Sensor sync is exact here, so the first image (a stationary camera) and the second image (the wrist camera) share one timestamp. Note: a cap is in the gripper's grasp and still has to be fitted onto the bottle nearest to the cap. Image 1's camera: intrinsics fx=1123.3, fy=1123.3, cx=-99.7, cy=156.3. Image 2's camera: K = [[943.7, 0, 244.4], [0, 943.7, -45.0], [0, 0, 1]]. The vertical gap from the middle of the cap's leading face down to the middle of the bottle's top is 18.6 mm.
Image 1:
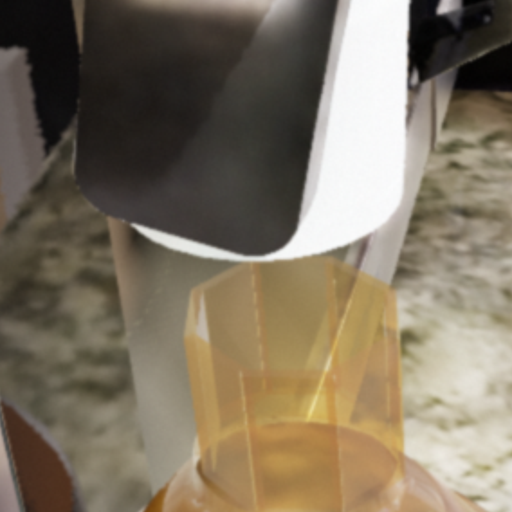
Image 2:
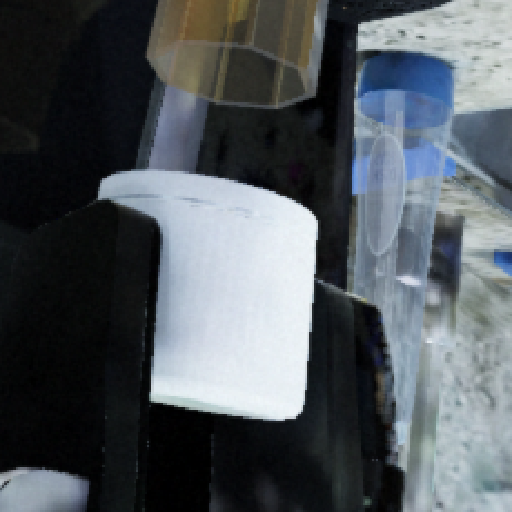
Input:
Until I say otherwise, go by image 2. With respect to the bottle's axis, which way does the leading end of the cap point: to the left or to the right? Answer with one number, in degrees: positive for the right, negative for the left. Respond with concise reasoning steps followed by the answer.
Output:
Leading end at (208, 205)
20 mm back along its center line: (180, 356)
If it were straight, that would be at (180, 356)
The difference has a component of 0.2 px to the left
At about 7.66 px/mm, that's 0.2 / 7.66 = 0.0 mm
Its back end leans asin(0.0 / 20) = 0° that way
Final answer: 0

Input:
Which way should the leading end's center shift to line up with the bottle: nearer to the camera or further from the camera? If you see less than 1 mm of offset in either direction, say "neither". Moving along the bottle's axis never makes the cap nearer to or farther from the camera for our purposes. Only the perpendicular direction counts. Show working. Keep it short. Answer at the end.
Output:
Image 2: leading end at (208, 205), bottle at (231, 76)
Image 1: leading end at (255, 187), bottle at (288, 312)
Let g be the gap along the axis, d the offset away from image 2's camera, and s the offset to the right in image 2
s ≈ 0.1 mm
In image 2 it looks 18.3 mm out along the axis: 0.93 g + 0.36 d = 18.3
In image 1 it looks -2.4 mm across the axis (right is positive): -0.9 d + 0.43 s = -2.4
Solving: g = 18.6 mm, d = 2.7 mm
Final answer: nearer

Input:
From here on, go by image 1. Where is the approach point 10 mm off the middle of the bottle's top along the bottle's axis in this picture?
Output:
(282, 243)

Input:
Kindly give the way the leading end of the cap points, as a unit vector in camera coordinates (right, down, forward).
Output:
[0.21, 0.87, 0.44]

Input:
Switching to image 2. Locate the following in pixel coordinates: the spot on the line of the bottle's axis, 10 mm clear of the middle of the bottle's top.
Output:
(219, 141)

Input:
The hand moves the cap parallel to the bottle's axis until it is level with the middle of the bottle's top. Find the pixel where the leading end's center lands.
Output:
(230, 83)

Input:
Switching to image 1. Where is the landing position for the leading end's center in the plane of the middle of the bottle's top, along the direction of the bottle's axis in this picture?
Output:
(268, 319)

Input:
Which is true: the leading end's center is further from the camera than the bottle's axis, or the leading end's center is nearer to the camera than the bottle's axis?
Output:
nearer

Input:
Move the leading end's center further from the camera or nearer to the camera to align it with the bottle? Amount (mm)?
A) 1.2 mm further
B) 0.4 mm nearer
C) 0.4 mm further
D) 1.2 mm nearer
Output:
A
